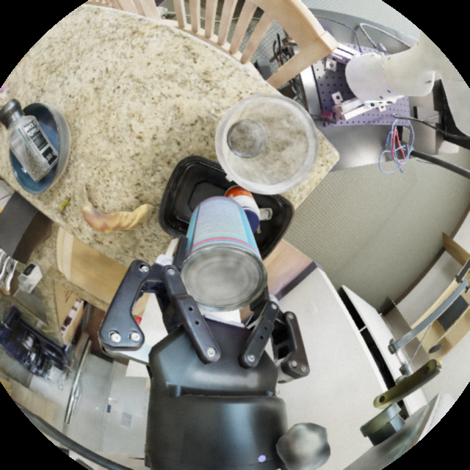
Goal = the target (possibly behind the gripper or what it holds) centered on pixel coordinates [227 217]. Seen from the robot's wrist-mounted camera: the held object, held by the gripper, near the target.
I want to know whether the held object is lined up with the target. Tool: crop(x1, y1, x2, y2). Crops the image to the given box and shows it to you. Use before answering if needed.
crop(130, 80, 360, 310)
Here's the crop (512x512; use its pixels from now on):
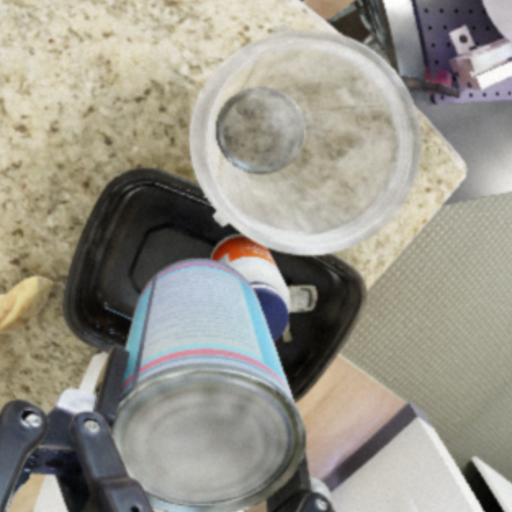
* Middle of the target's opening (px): [216, 305]
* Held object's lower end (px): [197, 316]
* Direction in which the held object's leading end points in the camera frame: [-0.09, -0.50, 0.86]
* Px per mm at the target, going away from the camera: 1.2

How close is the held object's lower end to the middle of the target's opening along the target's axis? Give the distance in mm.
Can't tell exactly from this far: about 53 to 86 mm. A closer look would help.
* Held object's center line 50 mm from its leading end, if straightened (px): [199, 363]

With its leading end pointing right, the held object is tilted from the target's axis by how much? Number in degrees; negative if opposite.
0

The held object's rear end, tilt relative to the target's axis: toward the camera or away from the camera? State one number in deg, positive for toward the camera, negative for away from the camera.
1

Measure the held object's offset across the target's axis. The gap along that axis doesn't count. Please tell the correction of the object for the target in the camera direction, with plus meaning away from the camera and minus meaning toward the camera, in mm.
+28.0 mm

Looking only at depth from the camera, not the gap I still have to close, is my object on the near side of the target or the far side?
It's on the near side.
